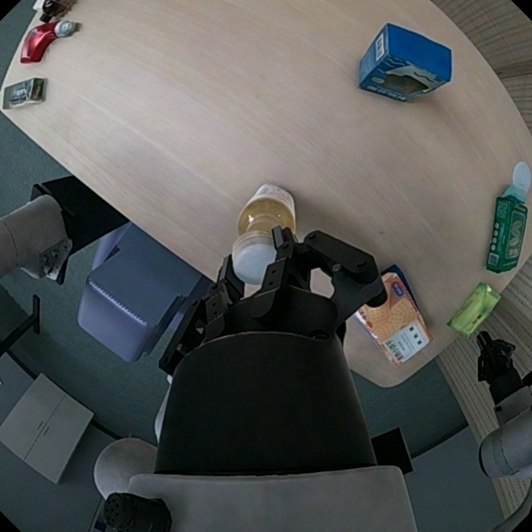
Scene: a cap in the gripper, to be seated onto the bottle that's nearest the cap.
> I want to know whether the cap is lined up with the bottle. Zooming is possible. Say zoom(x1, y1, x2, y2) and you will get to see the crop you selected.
zoom(220, 180, 320, 280)
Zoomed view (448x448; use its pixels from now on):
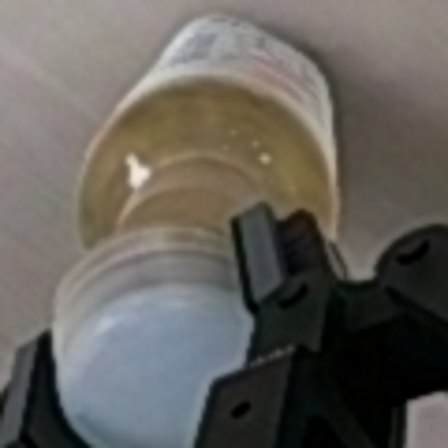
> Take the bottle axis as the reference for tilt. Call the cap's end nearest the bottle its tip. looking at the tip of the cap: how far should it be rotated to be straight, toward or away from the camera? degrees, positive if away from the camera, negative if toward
+11.9°
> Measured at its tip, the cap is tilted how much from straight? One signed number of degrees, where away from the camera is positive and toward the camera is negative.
-11.9°
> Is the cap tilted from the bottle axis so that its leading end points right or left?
left
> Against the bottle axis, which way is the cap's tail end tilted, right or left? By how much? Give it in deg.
14.4° right
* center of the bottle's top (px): (191, 270)
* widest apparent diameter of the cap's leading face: 227 px
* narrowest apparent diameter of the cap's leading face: 181 px
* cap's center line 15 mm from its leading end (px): (173, 369)
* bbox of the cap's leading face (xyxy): [51, 220, 277, 403]
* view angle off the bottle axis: 19.7°
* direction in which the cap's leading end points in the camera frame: [-0.13, -0.64, 0.76]
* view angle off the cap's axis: 36.7°
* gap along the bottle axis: 27.8 mm
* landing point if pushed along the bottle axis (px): (178, 267)
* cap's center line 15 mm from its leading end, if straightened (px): (155, 350)
